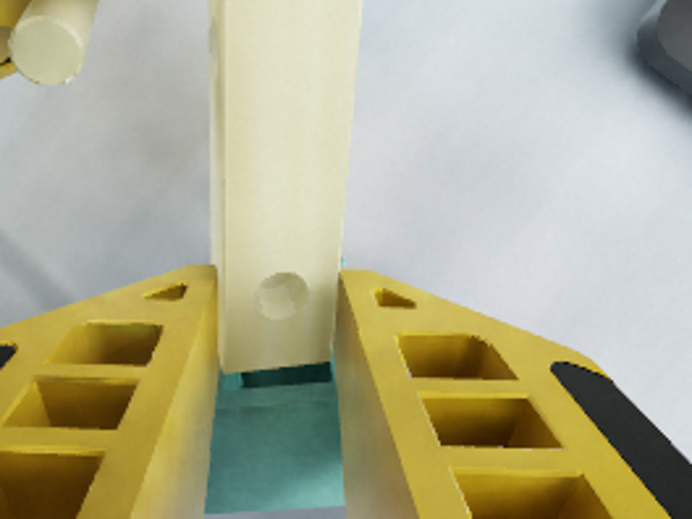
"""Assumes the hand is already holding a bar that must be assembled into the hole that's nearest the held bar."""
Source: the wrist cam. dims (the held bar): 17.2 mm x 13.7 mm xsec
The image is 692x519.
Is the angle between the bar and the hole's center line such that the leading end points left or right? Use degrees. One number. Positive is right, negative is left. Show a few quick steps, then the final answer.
Leading end at (269, 341)
30 mm back along its center line: (275, 172)
If it were straight, that would be at (242, 177)
The difference has a component of 33.2 px right
At about 7.0 px/mm, that's 33.2 / 7.0 = 4.7 mm
Its back end leans asin(4.7 / 30) = 9° that way, so its leading end points left
Answer: -9
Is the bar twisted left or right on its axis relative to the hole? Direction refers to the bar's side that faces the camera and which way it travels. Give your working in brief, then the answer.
Across its leading end, its midline runs from (216, 346) to (320, 335)
Matched to the hole, that would run from (216, 338) to (322, 343)
So it's rolled about 13° right
Answer: Right
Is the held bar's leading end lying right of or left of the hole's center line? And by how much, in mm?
Left, 1.1 mm
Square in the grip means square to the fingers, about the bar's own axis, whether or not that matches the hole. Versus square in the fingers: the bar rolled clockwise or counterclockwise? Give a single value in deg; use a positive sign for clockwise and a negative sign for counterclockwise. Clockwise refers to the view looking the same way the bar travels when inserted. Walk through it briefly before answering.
Across its leading end, its midline runs from (216, 346) to (320, 335)
Square in the fingers, that would run from (216, 339) to (322, 342)
So it's rolled about 13° counterclockwise
Answer: -13
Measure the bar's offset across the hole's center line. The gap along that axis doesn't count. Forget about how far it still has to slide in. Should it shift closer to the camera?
No
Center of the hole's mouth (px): (278, 354)
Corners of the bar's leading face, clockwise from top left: (211, 320), (309, 310), (332, 363), (222, 376)
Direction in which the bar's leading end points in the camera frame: [-0.02, 0.91, 0.41]
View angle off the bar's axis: 51 degrees
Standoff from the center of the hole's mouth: 10.9 mm
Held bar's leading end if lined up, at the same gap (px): (270, 307)
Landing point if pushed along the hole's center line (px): (277, 390)
